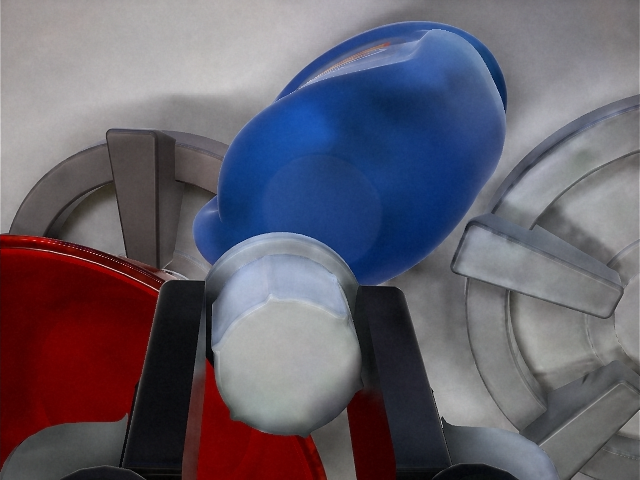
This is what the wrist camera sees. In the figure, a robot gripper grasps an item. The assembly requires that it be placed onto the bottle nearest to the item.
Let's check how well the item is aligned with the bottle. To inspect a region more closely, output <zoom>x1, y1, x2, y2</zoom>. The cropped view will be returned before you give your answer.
<zoom>90, 40, 450, 400</zoom>
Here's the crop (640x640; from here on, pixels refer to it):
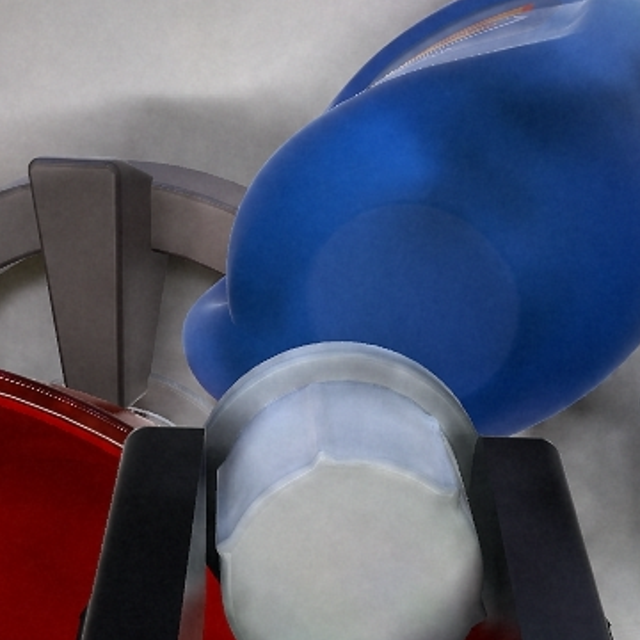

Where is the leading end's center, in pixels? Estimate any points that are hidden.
(338, 482)

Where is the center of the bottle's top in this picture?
(405, 310)

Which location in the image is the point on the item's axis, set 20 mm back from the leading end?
(351, 565)

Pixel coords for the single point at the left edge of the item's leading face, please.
(190, 482)

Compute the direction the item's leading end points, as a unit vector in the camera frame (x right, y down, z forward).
[-0.10, -0.22, 0.97]

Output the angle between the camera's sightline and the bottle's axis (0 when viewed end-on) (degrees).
22°

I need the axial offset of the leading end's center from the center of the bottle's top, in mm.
24.8 mm

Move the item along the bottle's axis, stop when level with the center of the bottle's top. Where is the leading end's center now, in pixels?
(401, 383)

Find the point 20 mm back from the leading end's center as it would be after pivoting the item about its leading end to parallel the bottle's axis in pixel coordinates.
(265, 595)

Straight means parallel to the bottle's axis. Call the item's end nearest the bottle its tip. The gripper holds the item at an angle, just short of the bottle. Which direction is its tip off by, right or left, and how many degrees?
Left, 19 degrees

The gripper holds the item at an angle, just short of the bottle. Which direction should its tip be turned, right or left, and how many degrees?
Right, 19 degrees

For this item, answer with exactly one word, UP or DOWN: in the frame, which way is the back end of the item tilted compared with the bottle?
UP

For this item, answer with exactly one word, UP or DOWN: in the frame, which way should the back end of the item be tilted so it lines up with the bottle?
DOWN

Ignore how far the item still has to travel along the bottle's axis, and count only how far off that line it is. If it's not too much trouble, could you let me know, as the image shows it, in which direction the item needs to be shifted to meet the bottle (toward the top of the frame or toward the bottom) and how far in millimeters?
Toward the top of the frame, 8.2 mm

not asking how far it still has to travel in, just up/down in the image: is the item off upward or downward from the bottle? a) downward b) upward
a
